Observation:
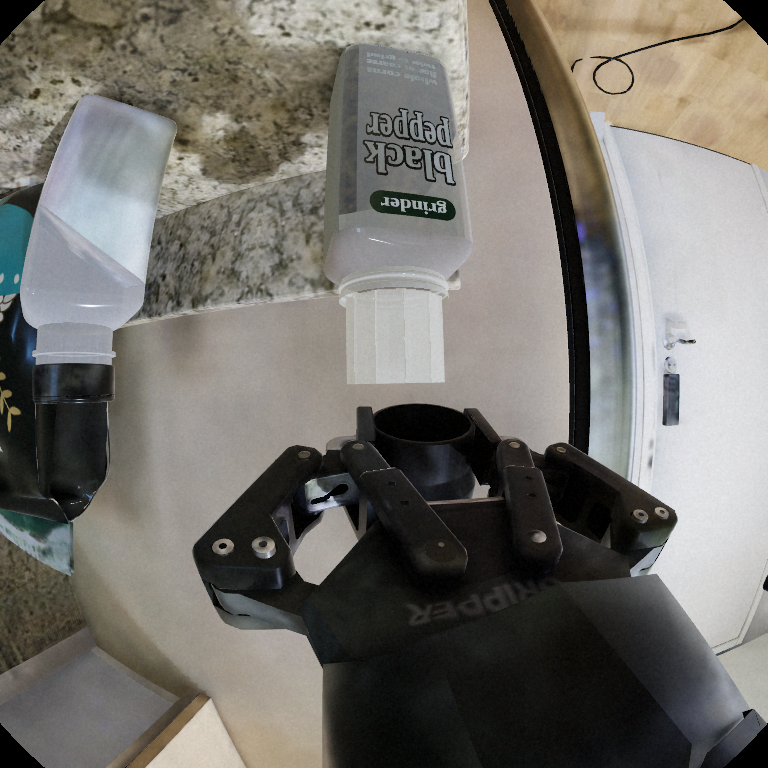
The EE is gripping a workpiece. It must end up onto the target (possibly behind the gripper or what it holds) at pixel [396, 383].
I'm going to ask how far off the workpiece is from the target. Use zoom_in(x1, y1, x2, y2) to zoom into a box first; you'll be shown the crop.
zoom_in(320, 350, 550, 580)
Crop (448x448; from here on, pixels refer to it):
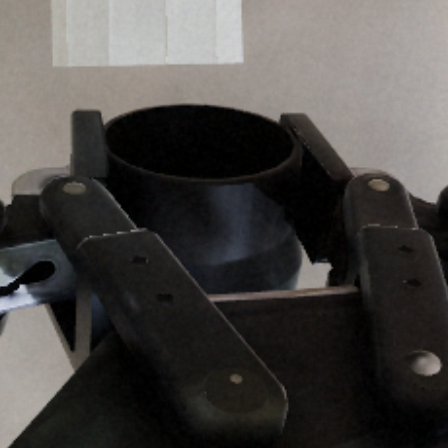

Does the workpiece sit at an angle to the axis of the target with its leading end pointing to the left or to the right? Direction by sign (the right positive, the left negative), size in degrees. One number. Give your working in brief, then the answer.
Leading end at (199, 137)
30 mm back along its center line: (192, 250)
If it were straight, that would be at (199, 265)
The difference has a component of 5.8 px to the left
At about 4.21 px/mm, that's 5.8 / 4.21 = 1.4 mm
Its tail end leans asin(1.4 / 30) = 3° that way, so its leading end points to the right
=> 3

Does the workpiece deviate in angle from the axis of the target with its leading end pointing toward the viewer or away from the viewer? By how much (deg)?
toward, 17°

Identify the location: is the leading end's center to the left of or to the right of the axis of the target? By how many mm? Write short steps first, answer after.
Leading end at (199, 137), target at (149, 65)
Gap along the axis ≈ 16.4 mm
Pushed straight on, it lands at (198, 64)
Its miss has a component of 49.4 px to the right
Scale that way ≈ 4.53 px/mm
Offset = 49.4 / 4.53 = 10.9 mm
=> right, 10.9 mm
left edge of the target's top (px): (54, 66)
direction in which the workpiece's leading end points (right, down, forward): [0.01, -0.96, -0.29]
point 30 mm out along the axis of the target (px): (150, 201)
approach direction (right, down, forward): [-0.02, -1.00, 0.00]
